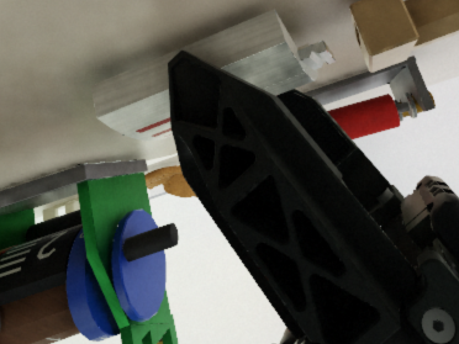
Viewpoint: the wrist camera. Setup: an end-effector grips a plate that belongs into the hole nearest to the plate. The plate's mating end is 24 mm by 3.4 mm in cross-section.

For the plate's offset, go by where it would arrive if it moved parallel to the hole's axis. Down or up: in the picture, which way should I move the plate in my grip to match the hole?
up
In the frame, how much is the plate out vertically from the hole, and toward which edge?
1.7 mm, toward the bottom edge
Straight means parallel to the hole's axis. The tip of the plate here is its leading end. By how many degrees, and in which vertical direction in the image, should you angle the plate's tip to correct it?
2° down
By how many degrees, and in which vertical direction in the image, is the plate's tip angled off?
2° up
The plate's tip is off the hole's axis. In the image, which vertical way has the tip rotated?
Up
